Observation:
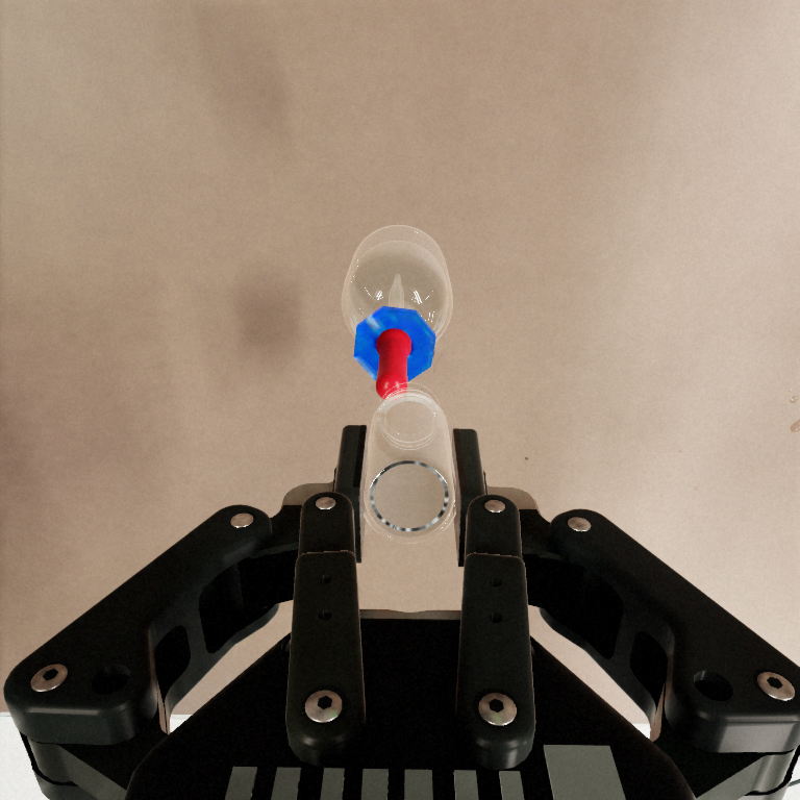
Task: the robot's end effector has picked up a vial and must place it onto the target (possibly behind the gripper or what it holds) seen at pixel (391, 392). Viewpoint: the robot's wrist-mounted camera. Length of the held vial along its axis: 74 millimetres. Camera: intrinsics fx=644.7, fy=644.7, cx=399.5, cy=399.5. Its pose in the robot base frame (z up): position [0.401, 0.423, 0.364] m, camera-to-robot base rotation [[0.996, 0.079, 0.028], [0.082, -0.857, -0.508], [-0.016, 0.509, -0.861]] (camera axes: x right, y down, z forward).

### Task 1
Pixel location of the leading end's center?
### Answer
[409, 411]
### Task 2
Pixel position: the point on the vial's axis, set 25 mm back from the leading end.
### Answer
[409, 435]
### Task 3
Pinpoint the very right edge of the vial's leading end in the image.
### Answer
[440, 412]
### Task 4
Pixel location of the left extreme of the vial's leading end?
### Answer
[378, 410]
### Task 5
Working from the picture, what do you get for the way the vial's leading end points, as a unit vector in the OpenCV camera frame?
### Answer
[0.01, -0.31, 0.95]
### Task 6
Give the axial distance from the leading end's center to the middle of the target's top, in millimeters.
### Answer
11.1
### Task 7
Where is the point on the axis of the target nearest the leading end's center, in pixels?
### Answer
[390, 407]
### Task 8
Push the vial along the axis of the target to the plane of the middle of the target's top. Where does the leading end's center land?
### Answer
[409, 396]
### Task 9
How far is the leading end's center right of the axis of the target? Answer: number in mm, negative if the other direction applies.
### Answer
+7.1
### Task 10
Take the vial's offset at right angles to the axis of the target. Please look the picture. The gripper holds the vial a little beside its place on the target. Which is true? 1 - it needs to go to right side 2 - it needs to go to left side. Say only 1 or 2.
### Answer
2
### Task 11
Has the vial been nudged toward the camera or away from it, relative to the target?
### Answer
Away from it
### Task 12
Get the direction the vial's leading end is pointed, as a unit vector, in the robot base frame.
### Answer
[0.02, -0.22, -0.98]
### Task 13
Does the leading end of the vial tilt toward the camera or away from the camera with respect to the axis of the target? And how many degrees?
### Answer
12 degrees away
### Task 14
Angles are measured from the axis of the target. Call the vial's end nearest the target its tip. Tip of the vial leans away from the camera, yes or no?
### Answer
Yes
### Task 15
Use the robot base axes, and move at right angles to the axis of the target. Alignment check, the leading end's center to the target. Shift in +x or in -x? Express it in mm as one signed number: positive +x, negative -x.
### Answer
-7.2
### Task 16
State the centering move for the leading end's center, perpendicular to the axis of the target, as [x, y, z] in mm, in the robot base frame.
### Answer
[-7.2, 1.2, 0.0]
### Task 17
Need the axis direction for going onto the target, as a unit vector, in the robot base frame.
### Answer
[0.00, 0.00, -1.00]
